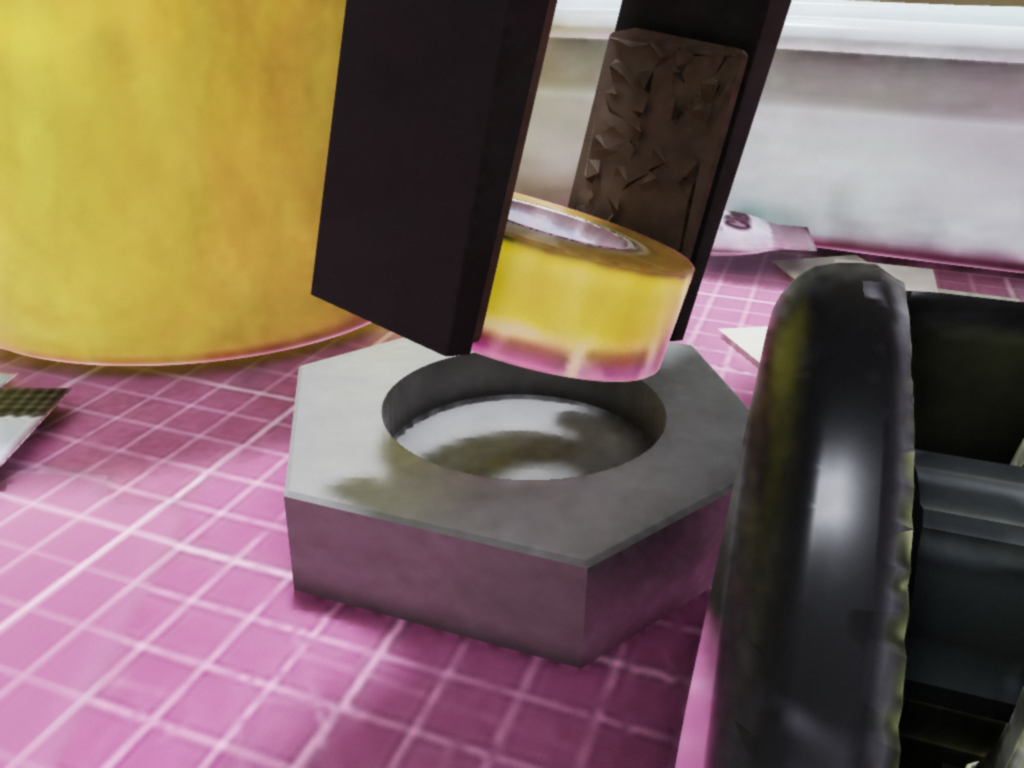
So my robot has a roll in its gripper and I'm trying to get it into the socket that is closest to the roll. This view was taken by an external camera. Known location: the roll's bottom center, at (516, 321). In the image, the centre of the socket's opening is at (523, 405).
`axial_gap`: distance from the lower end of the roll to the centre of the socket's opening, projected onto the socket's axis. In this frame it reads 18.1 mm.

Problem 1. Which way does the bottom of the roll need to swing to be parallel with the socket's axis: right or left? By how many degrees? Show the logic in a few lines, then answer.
Bottom at (516, 321)
10 mm back along its center line: (535, 258)
If it were straight, that would be at (518, 257)
The difference has a component of 17.5 px right
At about 6.81 px/mm, that's 17.5 / 6.81 = 2.6 mm
Its top leans asin(2.6 / 10) = 15° that way, so its bottom points left
So: Right, 15 deg
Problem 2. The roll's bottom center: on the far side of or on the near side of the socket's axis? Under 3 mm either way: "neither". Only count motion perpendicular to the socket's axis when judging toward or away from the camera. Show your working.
Bottom at (516, 321), socket at (523, 405)
Gap along the axis ≈ 18.1 mm
Pushed straight in, it lands at (514, 426)
Its miss has a component of 21.7 px to the near side
Scale that way ≈ 2.82 px/mm
Offset = 21.7 / 2.82 = 7.7 mm
So: Near side
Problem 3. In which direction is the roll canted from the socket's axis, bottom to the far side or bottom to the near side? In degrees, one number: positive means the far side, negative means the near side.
-7
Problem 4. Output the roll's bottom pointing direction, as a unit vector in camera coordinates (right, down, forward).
[-0.28, 0.91, 0.31]
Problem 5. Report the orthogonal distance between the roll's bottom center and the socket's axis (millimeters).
7.8 mm
